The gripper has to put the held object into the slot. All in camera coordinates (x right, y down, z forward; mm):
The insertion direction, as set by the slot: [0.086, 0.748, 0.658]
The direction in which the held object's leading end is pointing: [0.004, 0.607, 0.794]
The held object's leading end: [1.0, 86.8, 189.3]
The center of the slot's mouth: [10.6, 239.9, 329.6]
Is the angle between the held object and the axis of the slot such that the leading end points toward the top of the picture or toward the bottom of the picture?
Up

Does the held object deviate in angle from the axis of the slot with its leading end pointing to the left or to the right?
Left

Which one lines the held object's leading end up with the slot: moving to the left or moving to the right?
Left

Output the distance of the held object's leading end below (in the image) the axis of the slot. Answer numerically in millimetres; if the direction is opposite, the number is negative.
4.2
